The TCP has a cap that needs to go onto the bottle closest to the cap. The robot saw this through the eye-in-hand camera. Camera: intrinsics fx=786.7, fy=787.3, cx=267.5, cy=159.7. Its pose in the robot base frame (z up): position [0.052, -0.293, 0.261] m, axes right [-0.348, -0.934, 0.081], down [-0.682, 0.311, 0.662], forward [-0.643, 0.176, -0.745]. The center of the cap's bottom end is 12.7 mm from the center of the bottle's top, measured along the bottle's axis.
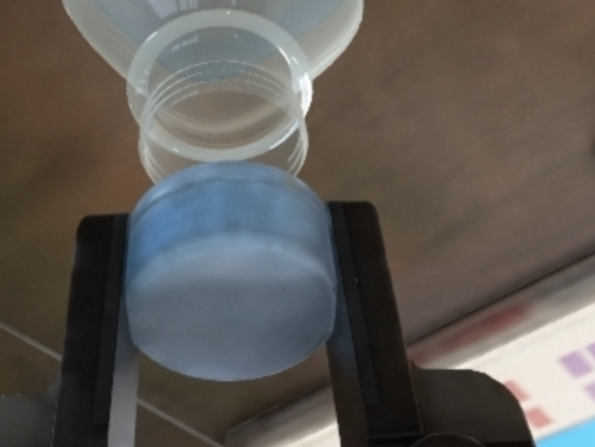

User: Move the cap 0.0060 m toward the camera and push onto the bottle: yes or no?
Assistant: No. Tilt the cap's tail end 3° away from the camera, pivoting on its leading end. Then make that move, and push it straight on.
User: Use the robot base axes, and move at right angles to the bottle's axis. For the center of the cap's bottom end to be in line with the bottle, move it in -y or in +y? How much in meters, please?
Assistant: -y, 0.0019 m
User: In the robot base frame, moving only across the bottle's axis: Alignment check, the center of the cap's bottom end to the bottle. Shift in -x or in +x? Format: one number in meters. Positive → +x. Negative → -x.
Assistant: 0.0057
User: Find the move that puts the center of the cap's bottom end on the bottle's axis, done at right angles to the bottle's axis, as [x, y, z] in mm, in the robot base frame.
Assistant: [5.7, -1.9, 0.0]
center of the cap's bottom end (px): (230, 237)
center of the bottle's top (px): (224, 153)
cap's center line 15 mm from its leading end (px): (232, 314)
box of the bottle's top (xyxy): [140, 84, 308, 212]
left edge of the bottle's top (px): (139, 158)
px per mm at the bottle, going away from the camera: 4.8
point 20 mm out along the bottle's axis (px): (230, 246)
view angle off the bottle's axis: 41°
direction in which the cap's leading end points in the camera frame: [-0.06, -0.63, 0.78]
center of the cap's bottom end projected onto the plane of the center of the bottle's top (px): (226, 180)
